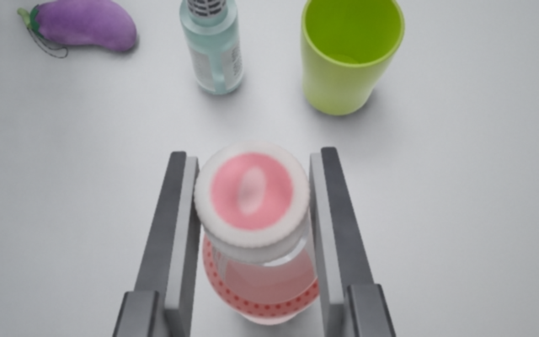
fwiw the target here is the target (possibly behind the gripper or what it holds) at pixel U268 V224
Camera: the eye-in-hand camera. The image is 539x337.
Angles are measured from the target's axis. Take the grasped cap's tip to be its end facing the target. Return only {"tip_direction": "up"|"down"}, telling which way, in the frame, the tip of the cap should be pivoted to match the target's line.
{"tip_direction": "up"}

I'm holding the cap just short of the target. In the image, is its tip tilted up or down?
Down

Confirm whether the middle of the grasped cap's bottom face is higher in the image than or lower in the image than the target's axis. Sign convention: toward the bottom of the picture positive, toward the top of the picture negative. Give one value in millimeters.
5.5

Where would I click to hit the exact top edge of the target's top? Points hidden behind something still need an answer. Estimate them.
(268, 184)

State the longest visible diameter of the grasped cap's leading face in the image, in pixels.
106 px

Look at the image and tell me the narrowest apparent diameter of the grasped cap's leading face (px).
101 px

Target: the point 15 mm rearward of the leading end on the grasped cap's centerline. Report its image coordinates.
(252, 194)

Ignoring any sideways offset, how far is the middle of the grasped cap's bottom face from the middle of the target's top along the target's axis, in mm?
Can't tell exactly from nearly end-on: about 34 to 54 mm. A look from the side would help.

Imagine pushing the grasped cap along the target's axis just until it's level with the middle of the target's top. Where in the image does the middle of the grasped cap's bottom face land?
(257, 239)

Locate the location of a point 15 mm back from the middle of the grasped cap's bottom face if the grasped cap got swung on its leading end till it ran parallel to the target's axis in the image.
(253, 198)
